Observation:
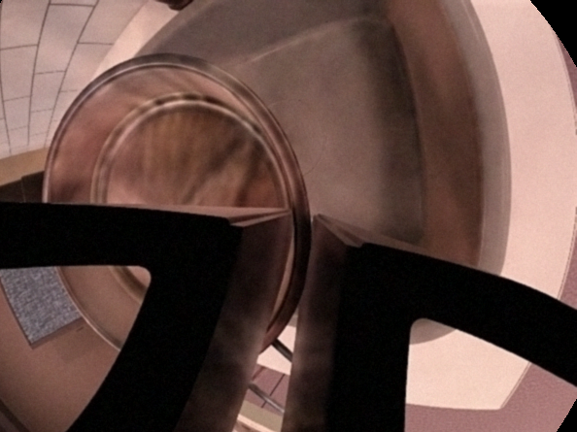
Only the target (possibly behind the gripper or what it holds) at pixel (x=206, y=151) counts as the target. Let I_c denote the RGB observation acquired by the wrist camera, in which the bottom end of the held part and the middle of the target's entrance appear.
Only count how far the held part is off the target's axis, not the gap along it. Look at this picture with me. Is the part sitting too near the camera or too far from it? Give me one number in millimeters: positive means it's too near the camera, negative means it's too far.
+10.7 mm
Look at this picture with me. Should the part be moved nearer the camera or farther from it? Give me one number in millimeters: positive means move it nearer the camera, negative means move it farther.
-10.7 mm
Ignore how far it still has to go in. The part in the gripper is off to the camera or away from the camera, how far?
To the camera, 10.7 mm.
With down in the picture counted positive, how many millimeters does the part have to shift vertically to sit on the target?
-24.2 mm
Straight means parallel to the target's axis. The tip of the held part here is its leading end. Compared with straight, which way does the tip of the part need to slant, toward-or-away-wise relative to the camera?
Toward the camera
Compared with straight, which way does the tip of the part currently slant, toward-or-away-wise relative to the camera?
Away from the camera
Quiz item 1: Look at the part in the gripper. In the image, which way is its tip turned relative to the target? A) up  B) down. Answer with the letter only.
B
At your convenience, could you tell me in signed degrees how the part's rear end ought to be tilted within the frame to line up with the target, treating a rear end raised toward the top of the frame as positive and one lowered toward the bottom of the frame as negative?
-3°
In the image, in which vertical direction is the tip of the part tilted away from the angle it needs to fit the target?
Down
